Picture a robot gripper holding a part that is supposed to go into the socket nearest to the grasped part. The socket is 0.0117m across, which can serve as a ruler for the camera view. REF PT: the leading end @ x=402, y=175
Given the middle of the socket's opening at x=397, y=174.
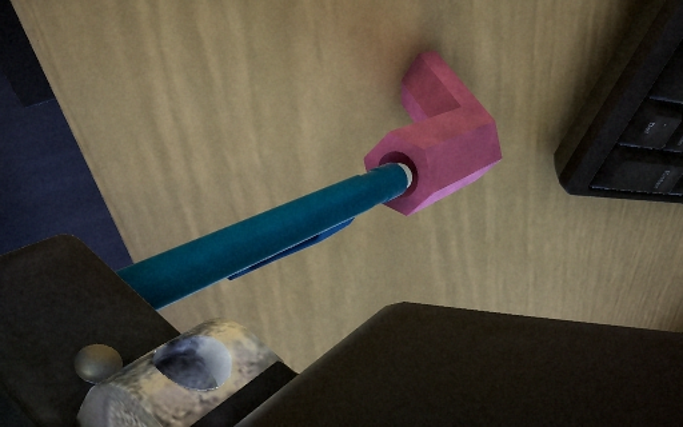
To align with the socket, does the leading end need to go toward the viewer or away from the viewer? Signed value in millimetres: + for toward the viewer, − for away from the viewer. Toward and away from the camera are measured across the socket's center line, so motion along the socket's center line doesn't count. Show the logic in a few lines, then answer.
Leading end at x=402, y=175, socket at x=397, y=174
Gap along the axis ≈ 2.1 mm
Pushed straight in, it lands at x=406, y=173
Its miss has a component of 9.0 px toward the viewer
Scale that way ≈ 3.41 px/mm
Offset = 9.0 / 3.41 = 2.6 mm
Answer: -2.6

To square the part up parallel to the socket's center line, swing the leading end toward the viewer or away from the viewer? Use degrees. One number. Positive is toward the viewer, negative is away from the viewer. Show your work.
Leading end at x=402, y=175
50 mm back along its center line: x=258, y=237
If it were straight, that would be at x=258, y=238
The difference has a component of 0.1 px toward the viewer
At about 3.68 px/mm, that's 0.1 / 3.68 = 0.0 mm
Its rear end leans asin(0.0 / 50) = 0° that way
Answer: 0

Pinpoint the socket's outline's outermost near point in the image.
x=415, y=166

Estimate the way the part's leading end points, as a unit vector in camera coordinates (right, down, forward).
[0.59, -0.27, 0.76]

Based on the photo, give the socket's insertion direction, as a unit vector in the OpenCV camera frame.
[0.59, -0.27, 0.76]

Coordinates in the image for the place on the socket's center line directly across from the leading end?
x=392, y=176

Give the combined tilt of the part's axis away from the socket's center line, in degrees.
0
